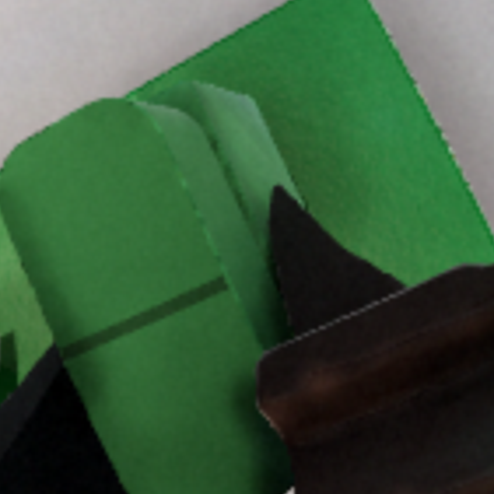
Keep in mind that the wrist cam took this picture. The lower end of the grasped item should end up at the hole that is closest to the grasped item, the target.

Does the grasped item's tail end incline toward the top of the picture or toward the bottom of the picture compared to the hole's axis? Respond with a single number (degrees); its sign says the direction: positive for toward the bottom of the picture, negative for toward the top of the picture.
-9.7
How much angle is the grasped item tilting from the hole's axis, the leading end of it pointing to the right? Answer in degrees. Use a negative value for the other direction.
4.7
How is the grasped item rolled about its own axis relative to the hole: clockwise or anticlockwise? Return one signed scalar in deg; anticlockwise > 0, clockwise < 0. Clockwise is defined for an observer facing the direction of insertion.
-1.1
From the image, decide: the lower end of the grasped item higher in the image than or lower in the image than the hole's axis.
Higher
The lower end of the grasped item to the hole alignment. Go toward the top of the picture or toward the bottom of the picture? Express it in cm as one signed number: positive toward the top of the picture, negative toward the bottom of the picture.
-0.1
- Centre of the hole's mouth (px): (252, 251)
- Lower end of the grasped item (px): (250, 269)
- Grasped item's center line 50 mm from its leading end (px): (159, 311)
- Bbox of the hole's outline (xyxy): [124, 91, 381, 395]
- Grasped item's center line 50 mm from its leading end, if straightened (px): (186, 370)
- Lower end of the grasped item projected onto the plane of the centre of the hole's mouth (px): (265, 245)
